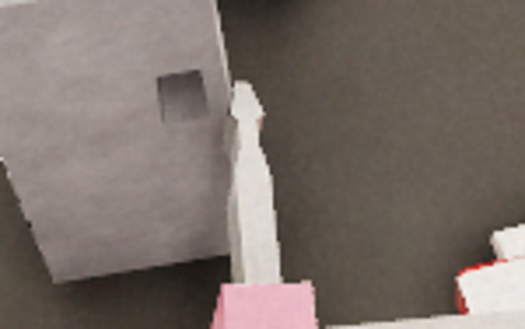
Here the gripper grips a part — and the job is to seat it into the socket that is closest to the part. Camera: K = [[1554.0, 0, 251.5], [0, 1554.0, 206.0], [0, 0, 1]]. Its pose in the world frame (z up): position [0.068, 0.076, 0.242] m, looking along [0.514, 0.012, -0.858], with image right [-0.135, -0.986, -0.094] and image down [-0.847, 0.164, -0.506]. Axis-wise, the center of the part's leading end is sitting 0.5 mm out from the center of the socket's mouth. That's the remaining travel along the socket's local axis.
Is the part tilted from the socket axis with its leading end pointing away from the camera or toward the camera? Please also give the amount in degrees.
toward, 1 deg
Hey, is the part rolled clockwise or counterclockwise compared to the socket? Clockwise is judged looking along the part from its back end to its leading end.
clockwise
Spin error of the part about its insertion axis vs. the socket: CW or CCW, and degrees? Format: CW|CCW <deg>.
CW 13
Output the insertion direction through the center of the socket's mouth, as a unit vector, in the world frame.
[1.00, 0.00, 0.00]
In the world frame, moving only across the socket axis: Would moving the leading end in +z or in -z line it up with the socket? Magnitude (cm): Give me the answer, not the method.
+z, 0.09 cm
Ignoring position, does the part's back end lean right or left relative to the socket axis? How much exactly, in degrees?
left, 3 deg
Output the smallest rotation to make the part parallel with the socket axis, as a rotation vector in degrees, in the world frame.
[0, 1, 3]
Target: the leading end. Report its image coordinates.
[239, 94]
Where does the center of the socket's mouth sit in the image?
[181, 97]
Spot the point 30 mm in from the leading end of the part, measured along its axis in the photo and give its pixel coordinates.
[255, 275]
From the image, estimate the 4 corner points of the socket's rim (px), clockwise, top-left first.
[150, 77], [200, 69], [210, 116], [162, 124]
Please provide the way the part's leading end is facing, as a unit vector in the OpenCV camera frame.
[-0.08, -0.86, 0.50]
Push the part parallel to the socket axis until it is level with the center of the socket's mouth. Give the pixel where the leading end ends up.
[238, 91]
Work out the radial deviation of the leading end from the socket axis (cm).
0.85 cm
